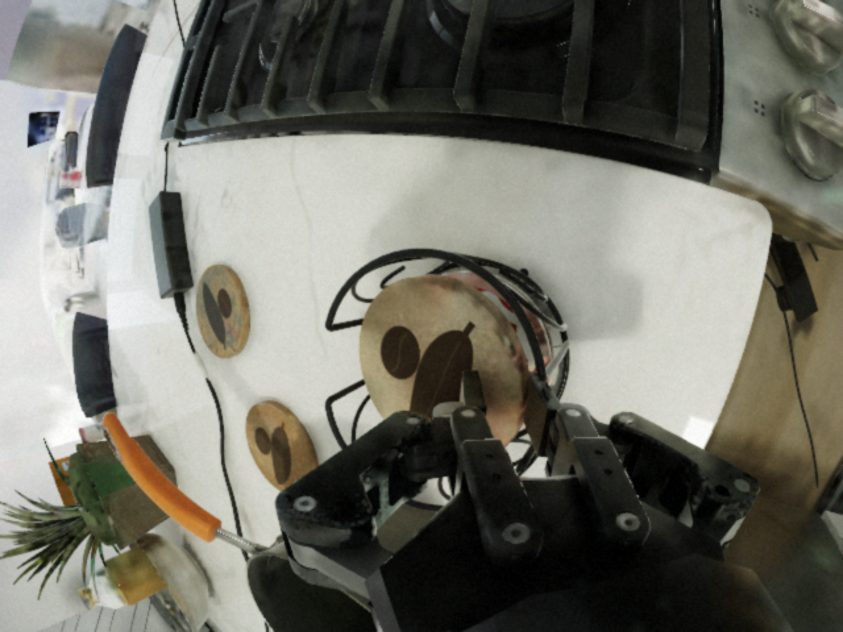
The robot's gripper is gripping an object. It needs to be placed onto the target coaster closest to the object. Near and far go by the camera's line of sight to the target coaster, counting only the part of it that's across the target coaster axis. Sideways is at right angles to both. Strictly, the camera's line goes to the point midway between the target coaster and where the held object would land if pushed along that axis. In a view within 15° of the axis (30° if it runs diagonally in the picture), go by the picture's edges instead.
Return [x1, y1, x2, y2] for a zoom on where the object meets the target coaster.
[270, 210, 570, 510]
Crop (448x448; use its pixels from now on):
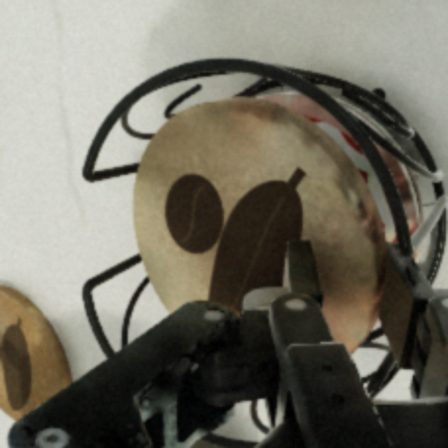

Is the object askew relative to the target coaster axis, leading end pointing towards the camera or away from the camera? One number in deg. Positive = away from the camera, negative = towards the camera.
-12

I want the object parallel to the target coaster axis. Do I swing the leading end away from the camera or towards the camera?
Away

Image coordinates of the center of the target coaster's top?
(286, 226)

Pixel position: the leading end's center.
(253, 242)

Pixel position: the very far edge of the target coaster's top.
(193, 279)

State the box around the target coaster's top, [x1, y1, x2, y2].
[175, 93, 418, 347]

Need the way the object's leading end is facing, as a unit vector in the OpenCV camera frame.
[0.62, -0.22, 0.76]

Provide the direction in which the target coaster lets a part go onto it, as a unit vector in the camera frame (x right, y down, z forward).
[0.48, -0.12, 0.87]

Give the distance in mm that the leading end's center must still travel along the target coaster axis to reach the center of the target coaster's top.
28.7 mm

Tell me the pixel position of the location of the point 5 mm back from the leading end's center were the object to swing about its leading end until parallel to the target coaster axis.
(246, 246)
